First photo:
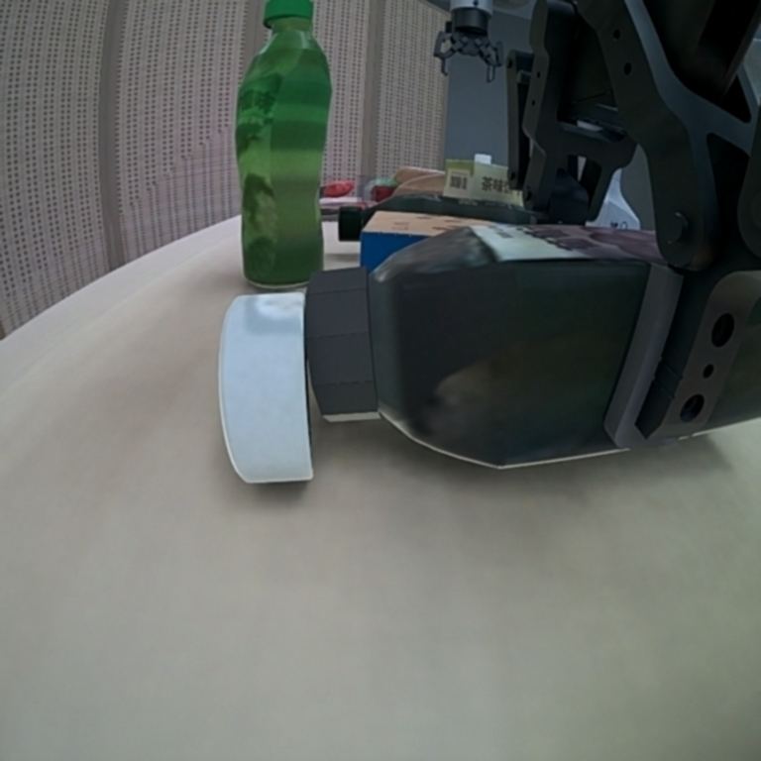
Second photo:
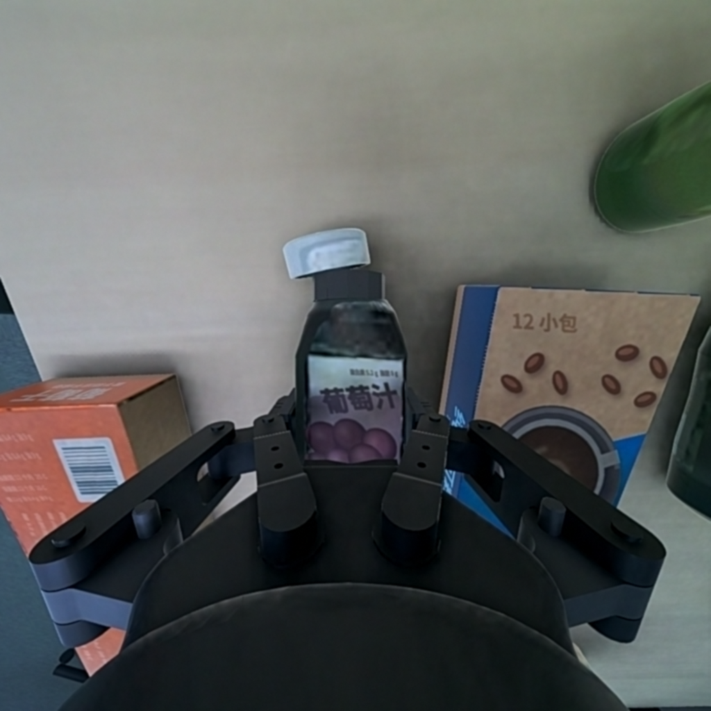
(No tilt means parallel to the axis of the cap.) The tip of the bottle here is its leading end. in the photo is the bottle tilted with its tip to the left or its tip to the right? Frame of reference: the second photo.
right

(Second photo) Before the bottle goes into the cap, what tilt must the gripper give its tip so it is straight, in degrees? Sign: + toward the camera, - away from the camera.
+8°

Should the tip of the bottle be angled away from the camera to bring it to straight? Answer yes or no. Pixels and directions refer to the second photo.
no

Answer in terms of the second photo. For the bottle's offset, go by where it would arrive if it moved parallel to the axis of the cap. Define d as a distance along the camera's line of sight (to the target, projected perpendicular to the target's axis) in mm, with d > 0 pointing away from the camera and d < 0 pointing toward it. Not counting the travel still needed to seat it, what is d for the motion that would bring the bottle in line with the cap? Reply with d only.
6.2

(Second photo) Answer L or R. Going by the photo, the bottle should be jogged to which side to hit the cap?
L

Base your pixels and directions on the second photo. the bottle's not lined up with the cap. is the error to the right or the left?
to the right
